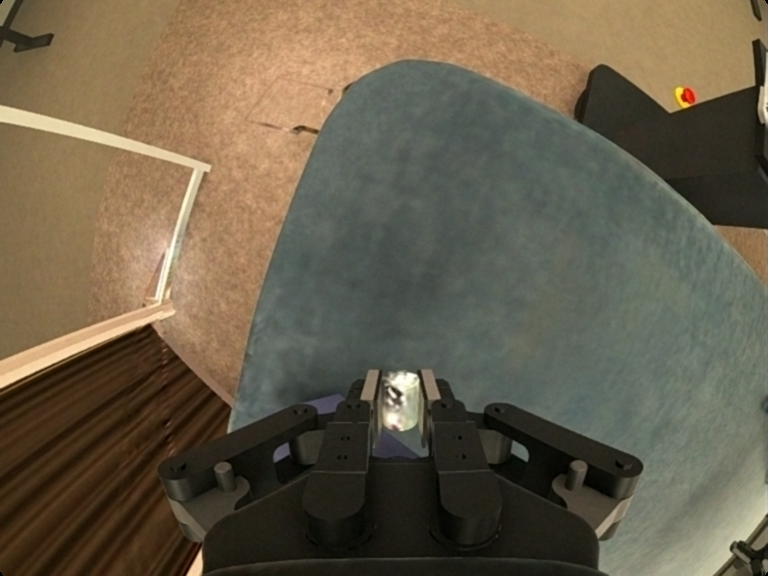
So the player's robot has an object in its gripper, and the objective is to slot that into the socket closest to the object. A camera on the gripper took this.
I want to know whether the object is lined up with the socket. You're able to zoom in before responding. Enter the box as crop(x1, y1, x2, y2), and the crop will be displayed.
crop(320, 330, 470, 480)
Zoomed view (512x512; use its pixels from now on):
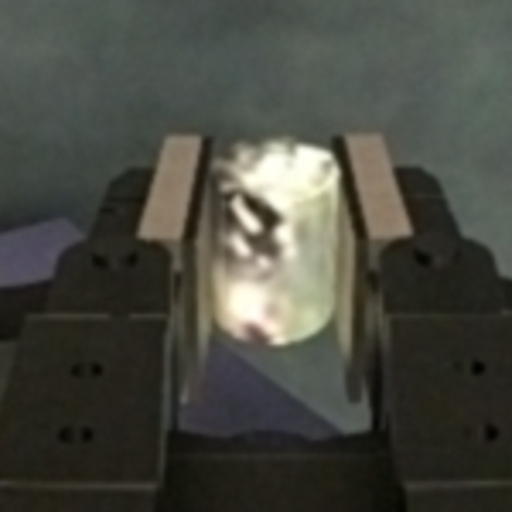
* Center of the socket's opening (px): (270, 466)
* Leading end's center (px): (273, 306)
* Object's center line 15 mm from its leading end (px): (274, 218)
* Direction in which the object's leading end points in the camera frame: [0.01, 0.96, 0.27]
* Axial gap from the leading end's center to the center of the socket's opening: 31 mm
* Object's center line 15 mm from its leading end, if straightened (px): (282, 213)
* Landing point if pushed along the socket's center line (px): (256, 468)
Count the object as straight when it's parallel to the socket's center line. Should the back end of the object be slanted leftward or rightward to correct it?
It should be slanted rightward.
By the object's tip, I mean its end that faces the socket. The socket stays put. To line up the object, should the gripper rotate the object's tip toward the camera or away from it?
Rotate the tip 5° toward the camera.
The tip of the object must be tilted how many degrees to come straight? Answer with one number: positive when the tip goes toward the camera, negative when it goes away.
+5°
